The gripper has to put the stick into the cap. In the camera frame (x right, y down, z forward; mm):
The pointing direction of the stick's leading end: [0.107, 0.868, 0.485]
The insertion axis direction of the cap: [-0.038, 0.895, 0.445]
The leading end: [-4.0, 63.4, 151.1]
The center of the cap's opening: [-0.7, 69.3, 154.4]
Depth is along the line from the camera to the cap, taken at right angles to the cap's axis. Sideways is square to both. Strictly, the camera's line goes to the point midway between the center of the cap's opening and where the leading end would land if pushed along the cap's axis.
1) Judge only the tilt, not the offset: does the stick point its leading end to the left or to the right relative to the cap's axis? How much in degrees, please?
right, 8 deg

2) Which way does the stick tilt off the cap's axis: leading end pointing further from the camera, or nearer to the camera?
further

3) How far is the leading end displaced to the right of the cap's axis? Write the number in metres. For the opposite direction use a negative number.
-0.004

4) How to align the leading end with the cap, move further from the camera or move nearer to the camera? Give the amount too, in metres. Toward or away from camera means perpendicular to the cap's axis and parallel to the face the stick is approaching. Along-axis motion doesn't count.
0.000 m
